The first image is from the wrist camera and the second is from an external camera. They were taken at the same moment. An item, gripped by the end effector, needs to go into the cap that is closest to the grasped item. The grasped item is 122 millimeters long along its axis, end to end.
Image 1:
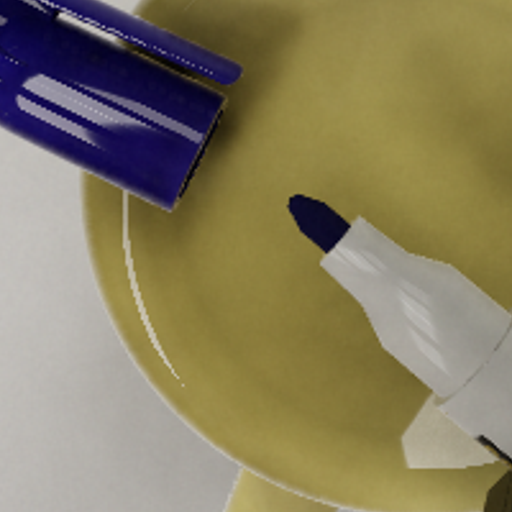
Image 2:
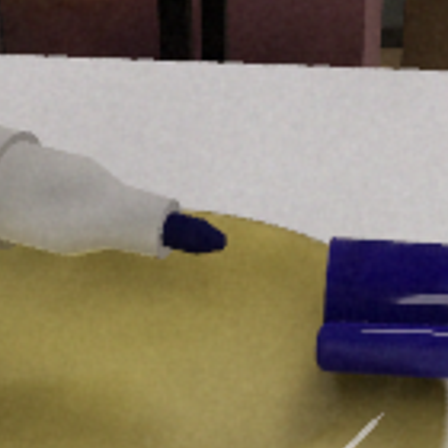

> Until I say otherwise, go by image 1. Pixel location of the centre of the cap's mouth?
(200, 154)
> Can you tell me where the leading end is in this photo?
(289, 197)
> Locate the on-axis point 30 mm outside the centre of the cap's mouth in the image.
(422, 261)
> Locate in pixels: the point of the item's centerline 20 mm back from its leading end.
(420, 308)
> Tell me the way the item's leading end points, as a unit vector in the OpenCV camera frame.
[-0.76, -0.65, -0.06]
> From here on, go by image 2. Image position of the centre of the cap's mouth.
(327, 300)
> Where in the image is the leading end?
(226, 243)
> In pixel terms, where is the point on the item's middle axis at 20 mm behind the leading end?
(76, 206)
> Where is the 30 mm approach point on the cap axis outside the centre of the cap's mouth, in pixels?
(89, 286)
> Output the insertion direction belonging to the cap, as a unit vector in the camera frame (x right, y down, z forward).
[0.99, 0.06, -0.10]
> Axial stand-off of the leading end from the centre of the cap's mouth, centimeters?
1.18 cm
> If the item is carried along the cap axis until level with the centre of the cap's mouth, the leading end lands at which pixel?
(326, 248)
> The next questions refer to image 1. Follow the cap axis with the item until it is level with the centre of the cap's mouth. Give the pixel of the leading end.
(197, 153)
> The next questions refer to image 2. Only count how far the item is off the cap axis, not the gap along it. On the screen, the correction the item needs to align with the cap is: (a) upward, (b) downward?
(b) downward
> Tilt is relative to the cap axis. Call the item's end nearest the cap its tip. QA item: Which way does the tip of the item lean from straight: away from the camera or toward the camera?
The tip leans 10° toward the camera.
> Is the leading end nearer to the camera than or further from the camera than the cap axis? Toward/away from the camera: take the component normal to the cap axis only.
nearer
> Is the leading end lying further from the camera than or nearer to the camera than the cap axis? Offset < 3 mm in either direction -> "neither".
nearer
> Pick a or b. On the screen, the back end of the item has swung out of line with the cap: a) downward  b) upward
b
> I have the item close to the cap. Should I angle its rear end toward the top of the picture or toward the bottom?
Bottom
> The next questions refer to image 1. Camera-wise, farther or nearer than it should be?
Nearer
